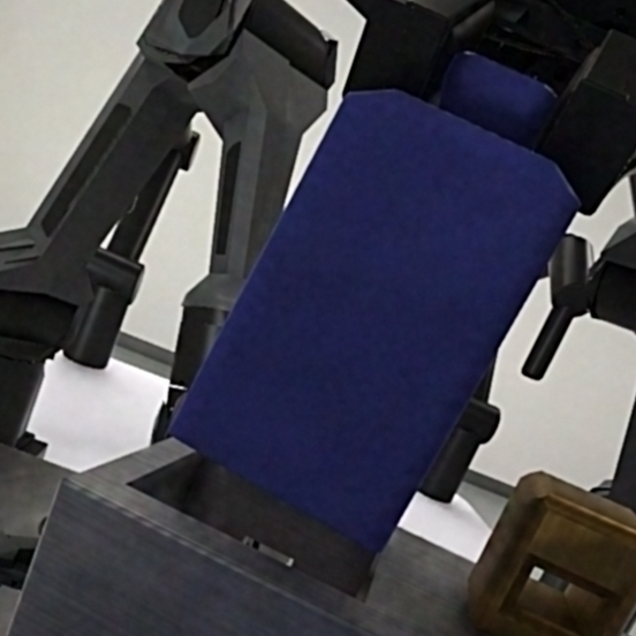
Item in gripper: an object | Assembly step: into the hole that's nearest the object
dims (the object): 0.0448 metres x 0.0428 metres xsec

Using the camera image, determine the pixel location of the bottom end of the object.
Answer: (285, 484)

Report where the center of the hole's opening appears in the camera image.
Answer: (272, 511)

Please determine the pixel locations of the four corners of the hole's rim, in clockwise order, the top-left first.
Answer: (126, 484), (206, 446), (387, 532), (364, 602)

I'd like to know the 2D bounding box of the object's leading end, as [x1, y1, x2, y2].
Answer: [161, 431, 384, 557]

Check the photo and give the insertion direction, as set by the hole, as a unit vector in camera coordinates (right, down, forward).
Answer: [-0.37, 0.90, 0.24]

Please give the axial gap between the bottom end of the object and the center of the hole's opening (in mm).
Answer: 6.4 mm

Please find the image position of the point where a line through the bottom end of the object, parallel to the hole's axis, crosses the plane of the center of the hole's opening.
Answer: (274, 511)

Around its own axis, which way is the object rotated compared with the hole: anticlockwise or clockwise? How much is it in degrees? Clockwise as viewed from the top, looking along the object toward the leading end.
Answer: anticlockwise, 1 degree

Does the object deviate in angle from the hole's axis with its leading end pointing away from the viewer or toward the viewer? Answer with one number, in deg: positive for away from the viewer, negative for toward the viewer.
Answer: -8

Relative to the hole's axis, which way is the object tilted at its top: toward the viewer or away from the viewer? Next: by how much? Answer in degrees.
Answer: away, 8 degrees

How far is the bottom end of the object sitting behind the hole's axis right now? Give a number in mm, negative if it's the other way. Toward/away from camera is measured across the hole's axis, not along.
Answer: 0.3

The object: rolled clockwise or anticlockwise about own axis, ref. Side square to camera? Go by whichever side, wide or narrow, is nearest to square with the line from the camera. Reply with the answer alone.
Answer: clockwise

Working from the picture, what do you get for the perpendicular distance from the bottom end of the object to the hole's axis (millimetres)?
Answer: 0.5 mm

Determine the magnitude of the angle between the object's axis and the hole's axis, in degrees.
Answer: 10 degrees
